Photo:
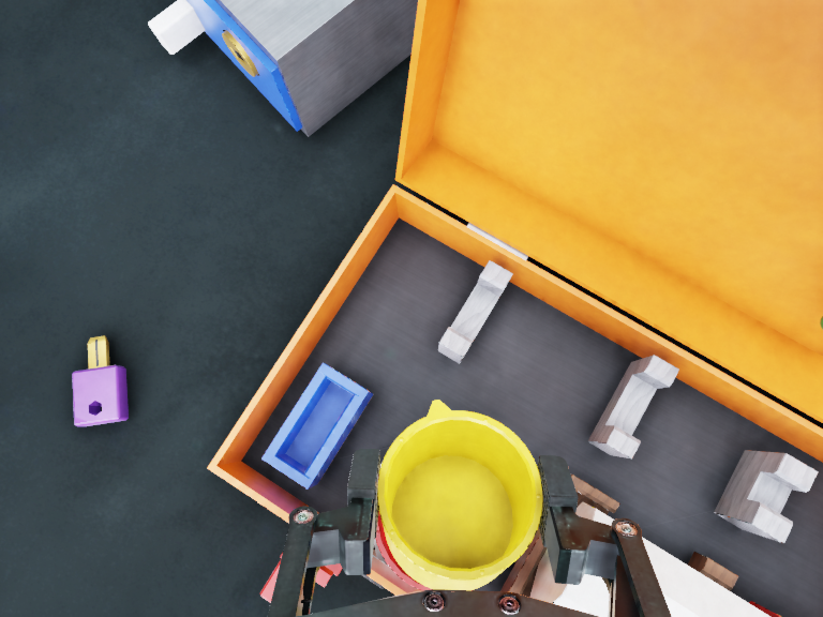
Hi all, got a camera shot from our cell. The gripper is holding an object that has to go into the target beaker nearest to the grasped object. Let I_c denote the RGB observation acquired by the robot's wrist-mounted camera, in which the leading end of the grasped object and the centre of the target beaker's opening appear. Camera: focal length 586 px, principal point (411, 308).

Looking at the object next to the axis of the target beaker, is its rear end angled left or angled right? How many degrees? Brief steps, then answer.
Leading end at (451, 517)
30 mm back along its center line: (457, 498)
If it were straight, that would be at (455, 532)
The difference has a component of 2.1 px right
At about 3.28 px/mm, that's 2.1 / 3.28 = 0.6 mm
Its rear end leans asin(0.6 / 30) = 1° that way, so its leading end points left
Answer: 1° right

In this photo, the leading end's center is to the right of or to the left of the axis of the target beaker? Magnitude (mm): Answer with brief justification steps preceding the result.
Leading end at (451, 517), target beaker at (445, 517)
Gap along the axis ≈ 18.5 mm
Pushed straight in, it lands at (449, 510)
Its miss has a component of 4.1 px right
Scale that way ≈ 2.61 px/mm
Offset = 4.1 / 2.61 = 1.6 mm
Answer: 1.6 mm right

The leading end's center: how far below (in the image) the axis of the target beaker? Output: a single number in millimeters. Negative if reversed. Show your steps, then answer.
Leading end at (451, 517), target beaker at (445, 517)
Gap along the axis ≈ 18.5 mm
Pushed straight in, it lands at (449, 510)
Its miss has a component of 7.2 px toward the top of the picture
Scale that way ≈ 2.74 px/mm
Offset = 7.2 / 2.74 = 2.6 mm
Answer: -2.6

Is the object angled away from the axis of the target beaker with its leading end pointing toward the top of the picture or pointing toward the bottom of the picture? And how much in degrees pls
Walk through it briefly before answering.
Leading end at (451, 517)
30 mm back along its center line: (457, 498)
If it were straight, that would be at (455, 532)
The difference has a component of 33.1 px toward the top of the picture
At about 3.44 px/mm, that's 33.1 / 3.44 = 9.6 mm
Its rear end leans asin(9.6 / 30) = 19° that way, so its leading end points toward the bottom of the picture
Answer: 19° down

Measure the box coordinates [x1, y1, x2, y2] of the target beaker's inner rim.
[380, 448, 511, 587]

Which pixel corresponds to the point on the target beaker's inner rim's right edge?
(512, 517)

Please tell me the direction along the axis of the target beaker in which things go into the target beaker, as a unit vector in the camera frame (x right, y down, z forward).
[0.03, 0.20, 0.98]

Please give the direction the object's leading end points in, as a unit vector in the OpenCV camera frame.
[0.00, 0.50, 0.87]
